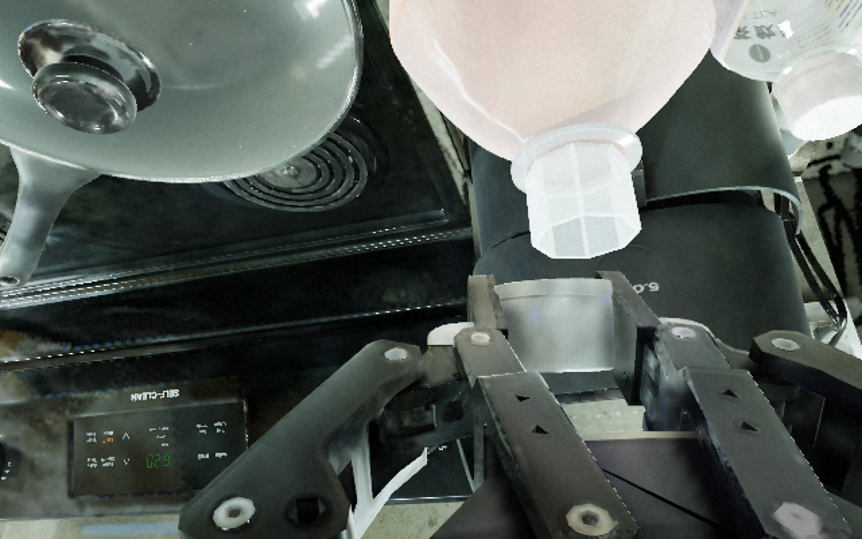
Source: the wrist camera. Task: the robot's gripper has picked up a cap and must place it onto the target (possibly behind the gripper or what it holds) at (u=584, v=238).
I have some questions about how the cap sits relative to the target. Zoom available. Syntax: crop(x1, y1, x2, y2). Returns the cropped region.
crop(400, 130, 700, 430)
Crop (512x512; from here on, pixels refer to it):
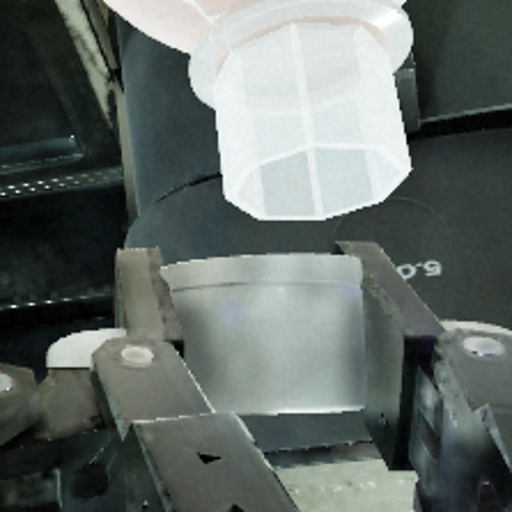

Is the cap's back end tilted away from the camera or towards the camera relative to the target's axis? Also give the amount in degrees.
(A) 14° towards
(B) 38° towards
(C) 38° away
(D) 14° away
D

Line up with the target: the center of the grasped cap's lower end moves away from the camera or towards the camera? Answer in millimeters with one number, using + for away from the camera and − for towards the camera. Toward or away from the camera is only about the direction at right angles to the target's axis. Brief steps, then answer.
Leading end at (256, 264), target at (315, 185)
Gap along the axis ≈ 5.4 mm
Pushed straight on, it lands at (252, 234)
Its miss has a component of 39.1 px away from the camera
Scale that way ≈ 2.69 px/mm
Offset = 39.1 / 2.69 = 14.5 mm
Final answer: -14.5

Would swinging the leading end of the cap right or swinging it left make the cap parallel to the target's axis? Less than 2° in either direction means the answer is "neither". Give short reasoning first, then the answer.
Leading end at (256, 264)
20 mm back along its center line: (265, 390)
If it were straight, that would be at (272, 385)
The difference has a component of 8.6 px left
At about 6.58 px/mm, that's 8.6 / 6.58 = 1.3 mm
Its back end leans asin(1.3 / 20) = 4° that way, so its leading end points right
Final answer: Left
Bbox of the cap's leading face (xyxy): [158, 249, 360, 277]
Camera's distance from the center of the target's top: 14.9 cm
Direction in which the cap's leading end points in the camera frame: [-0.03, -0.99, 0.16]
